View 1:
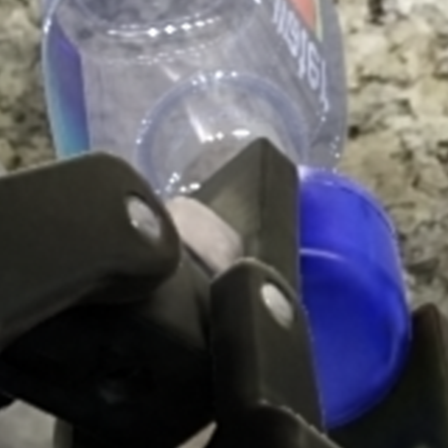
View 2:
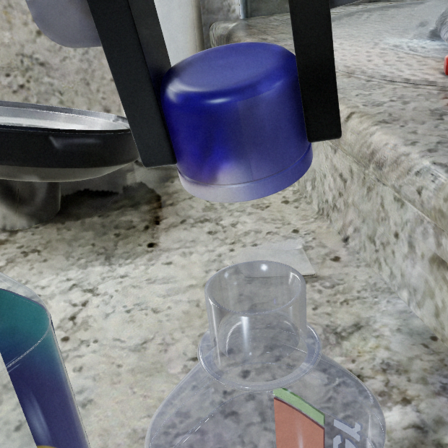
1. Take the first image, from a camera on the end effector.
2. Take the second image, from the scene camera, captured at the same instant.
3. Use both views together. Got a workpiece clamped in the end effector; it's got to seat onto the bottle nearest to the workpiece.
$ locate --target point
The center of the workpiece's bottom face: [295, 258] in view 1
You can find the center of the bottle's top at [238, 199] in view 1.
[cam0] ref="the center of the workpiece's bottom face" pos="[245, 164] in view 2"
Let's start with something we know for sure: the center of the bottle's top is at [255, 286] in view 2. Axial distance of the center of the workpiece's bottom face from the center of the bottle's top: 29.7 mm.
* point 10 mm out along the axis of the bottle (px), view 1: [247, 226]
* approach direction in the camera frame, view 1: [-0.21, -0.32, 0.92]
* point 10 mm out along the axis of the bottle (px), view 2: [252, 251]
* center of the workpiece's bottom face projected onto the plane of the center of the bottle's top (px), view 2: [253, 273]
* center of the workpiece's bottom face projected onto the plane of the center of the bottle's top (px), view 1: [261, 175]
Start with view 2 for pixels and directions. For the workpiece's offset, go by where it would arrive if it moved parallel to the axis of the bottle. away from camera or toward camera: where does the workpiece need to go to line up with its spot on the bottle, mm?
toward camera, 5.8 mm
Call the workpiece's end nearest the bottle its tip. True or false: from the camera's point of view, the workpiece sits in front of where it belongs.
False
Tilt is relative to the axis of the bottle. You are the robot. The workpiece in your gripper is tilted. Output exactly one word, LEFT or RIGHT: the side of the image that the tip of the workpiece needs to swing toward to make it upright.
LEFT
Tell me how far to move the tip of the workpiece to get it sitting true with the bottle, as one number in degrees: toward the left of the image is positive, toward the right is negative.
6°
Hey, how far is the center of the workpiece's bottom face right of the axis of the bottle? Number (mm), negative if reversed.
0.0
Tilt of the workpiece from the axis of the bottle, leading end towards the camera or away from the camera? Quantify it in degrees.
away, 8°
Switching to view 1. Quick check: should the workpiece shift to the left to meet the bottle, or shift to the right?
It should shift to the left.
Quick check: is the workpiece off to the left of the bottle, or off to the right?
It's off to the right.
